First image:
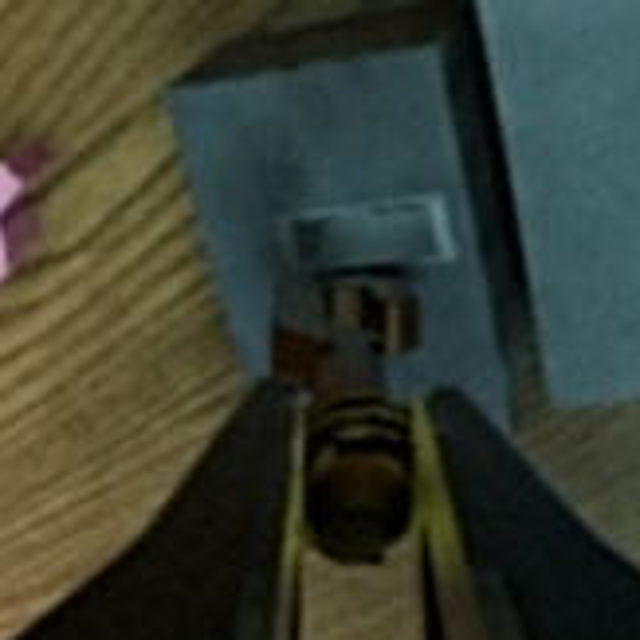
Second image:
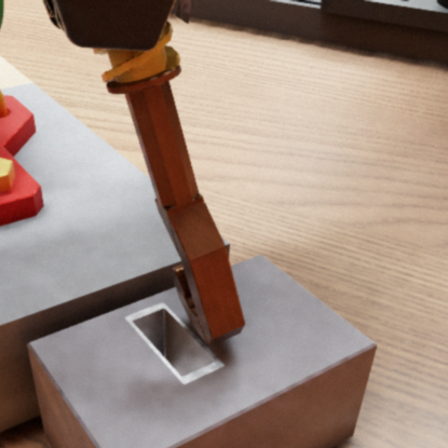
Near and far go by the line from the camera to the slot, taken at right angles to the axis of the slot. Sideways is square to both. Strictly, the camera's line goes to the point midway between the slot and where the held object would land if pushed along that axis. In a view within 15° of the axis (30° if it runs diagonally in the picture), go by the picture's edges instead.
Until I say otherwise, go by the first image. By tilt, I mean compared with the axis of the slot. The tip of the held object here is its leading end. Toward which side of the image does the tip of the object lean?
Left

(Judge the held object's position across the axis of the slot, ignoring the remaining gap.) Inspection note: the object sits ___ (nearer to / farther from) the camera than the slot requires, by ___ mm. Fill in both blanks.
Farther from, 9.8 mm

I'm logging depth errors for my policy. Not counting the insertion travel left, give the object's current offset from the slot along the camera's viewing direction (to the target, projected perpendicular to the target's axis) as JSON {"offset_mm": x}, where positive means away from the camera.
{"offset_mm": 9.8}

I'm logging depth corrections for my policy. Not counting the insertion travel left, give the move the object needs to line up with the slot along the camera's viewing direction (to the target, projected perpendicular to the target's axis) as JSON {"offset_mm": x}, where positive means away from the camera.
{"offset_mm": -9.8}

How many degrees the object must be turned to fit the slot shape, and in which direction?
11° counterclockwise

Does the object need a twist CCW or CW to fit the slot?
It needs an 11° twist CCW.

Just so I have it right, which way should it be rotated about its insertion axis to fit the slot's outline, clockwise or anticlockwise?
Anticlockwise

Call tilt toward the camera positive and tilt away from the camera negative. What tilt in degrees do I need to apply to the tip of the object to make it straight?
+16°
